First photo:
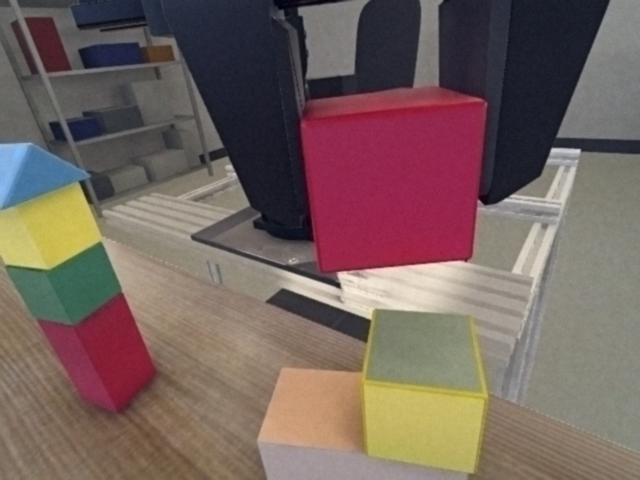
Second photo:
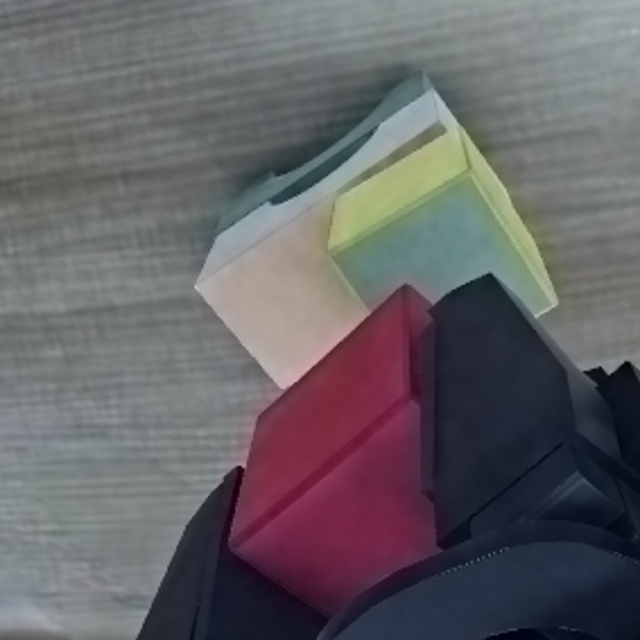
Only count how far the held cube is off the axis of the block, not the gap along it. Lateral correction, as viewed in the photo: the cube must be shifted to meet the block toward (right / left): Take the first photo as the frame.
Right
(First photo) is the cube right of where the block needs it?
no
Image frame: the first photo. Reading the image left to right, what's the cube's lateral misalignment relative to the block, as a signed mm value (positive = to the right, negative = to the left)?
-9.2 mm
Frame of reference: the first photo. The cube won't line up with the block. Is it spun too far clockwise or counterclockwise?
It's spun 14° too far counterclockwise.
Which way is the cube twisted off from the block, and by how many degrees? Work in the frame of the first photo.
Counterclockwise, 14°
